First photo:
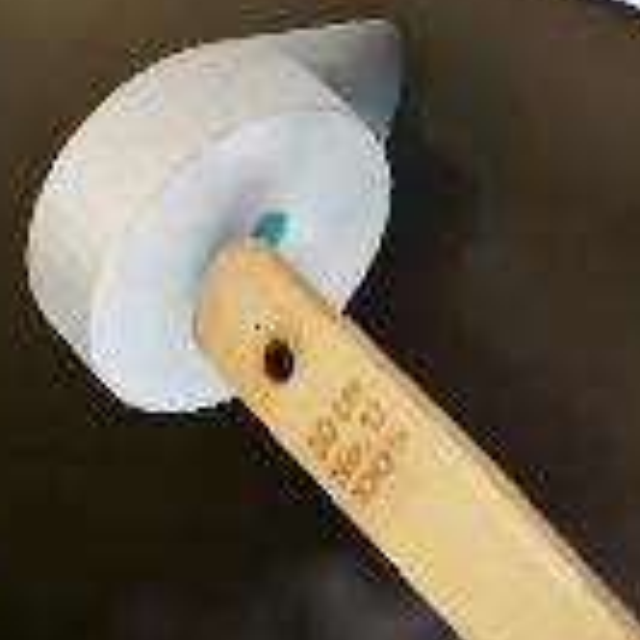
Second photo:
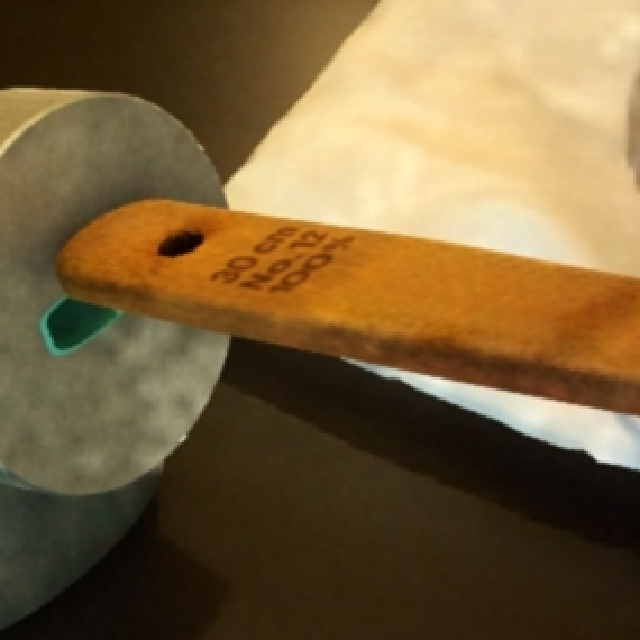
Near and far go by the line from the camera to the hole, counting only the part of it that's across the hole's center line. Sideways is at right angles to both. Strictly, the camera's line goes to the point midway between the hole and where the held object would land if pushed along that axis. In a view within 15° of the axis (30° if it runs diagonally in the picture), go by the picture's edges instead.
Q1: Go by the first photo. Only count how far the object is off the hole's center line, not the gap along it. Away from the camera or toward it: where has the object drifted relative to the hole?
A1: Toward it
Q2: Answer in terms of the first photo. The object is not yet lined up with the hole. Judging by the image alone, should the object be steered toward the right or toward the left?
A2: Toward the right
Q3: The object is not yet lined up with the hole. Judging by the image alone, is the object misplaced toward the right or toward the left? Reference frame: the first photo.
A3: Toward the left
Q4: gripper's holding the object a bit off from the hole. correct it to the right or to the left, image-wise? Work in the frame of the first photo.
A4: to the right
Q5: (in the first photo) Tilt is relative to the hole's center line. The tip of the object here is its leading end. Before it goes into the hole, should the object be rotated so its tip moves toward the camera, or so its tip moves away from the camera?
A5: It should be rotated so its tip moves away from the camera.
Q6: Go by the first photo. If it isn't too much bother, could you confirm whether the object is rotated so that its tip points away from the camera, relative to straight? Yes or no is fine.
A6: No
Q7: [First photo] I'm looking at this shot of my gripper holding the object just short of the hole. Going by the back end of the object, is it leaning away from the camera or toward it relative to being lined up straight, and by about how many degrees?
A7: Away from the camera, 1.5°
